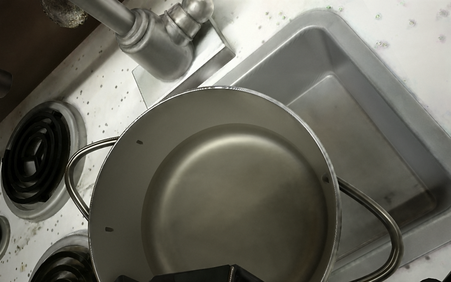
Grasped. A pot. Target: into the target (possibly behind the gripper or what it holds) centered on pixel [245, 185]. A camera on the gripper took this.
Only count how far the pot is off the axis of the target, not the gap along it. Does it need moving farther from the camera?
Yes.
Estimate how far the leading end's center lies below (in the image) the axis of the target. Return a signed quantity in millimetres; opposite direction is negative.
23
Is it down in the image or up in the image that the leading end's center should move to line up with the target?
up
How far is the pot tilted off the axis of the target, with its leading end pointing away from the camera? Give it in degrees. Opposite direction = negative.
11.6
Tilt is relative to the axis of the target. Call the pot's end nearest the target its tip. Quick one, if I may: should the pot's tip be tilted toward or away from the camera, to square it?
Toward
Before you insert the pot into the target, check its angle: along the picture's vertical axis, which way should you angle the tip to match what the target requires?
Up
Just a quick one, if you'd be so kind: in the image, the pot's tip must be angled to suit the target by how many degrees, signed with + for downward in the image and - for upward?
-3.9°
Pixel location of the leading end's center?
(234, 217)
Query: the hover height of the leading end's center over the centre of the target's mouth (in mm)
30 mm
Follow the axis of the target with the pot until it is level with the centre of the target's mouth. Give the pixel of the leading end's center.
(253, 219)
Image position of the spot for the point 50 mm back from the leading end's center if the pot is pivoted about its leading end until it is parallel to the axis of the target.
(190, 212)
